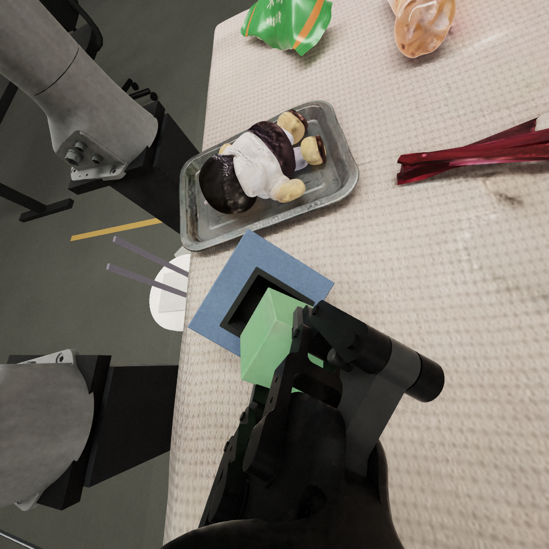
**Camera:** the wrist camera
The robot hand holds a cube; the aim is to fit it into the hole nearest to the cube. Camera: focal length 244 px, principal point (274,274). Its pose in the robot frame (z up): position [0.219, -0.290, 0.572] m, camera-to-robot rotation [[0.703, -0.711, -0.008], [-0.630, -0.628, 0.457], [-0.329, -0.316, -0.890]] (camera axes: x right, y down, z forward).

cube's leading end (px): (280,322)
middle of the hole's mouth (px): (267,314)
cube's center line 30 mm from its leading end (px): (286,345)
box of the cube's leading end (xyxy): [239, 286, 320, 355]
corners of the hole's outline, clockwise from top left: (258,274), (307,304), (277,353), (227,324)
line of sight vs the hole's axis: 14°
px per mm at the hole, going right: 1.1
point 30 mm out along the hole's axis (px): (269,323)
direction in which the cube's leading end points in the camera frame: [-0.12, -0.36, 0.93]
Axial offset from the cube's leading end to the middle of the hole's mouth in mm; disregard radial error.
Hard to tell when looking along the axis: roughly 0 to 20 mm. A look from the side would help.
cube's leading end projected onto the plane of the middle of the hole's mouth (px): (279,319)
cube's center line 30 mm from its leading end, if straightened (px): (283,334)
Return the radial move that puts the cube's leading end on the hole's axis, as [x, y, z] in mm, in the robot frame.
[-3.7, 8.9, 5.7]
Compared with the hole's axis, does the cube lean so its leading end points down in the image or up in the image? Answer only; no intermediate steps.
up
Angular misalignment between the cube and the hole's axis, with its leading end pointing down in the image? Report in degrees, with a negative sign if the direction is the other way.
-17
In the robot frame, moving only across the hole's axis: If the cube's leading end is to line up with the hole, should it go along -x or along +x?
-x
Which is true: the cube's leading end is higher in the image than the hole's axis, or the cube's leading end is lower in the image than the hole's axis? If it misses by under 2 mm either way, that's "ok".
lower
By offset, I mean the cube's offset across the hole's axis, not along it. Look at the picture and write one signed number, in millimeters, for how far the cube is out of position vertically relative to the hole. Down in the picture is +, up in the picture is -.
+5 mm
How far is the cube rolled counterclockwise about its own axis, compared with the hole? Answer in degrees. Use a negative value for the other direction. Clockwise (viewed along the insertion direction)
5
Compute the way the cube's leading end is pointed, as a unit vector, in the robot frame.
[0.17, 0.72, -0.67]
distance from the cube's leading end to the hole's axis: 11 mm
